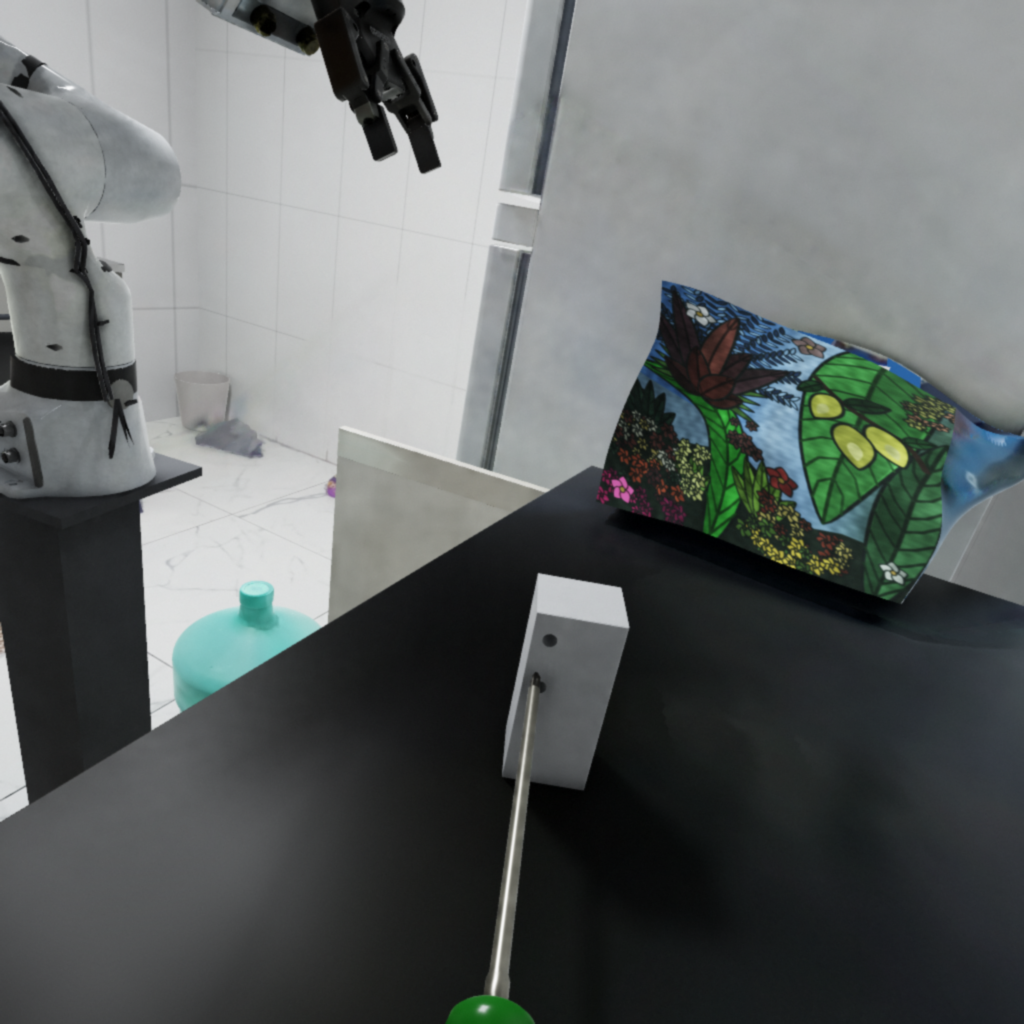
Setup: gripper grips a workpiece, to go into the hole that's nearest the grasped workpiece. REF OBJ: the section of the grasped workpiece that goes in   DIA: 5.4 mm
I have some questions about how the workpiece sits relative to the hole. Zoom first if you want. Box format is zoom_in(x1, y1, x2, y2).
zoom_in(490, 620, 590, 720)
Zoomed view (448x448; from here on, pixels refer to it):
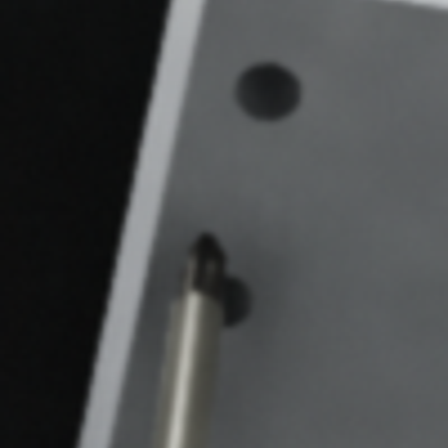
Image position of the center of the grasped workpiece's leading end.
x=207, y=237
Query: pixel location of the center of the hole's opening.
x=220, y=301
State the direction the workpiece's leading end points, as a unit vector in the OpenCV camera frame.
[0.11, -0.38, 0.92]
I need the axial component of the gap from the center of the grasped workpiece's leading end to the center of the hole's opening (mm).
1.0
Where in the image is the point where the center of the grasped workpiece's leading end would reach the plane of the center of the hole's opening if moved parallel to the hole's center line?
x=207, y=231
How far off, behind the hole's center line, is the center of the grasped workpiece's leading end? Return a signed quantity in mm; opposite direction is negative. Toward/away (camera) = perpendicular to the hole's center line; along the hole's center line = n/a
-8.9
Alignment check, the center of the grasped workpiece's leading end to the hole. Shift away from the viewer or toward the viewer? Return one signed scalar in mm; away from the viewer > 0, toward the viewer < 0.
8.9
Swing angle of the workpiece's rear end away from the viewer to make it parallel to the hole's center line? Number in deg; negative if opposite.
0.5
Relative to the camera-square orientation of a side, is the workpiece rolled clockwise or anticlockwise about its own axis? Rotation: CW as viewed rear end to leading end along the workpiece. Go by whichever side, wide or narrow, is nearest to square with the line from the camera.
clockwise
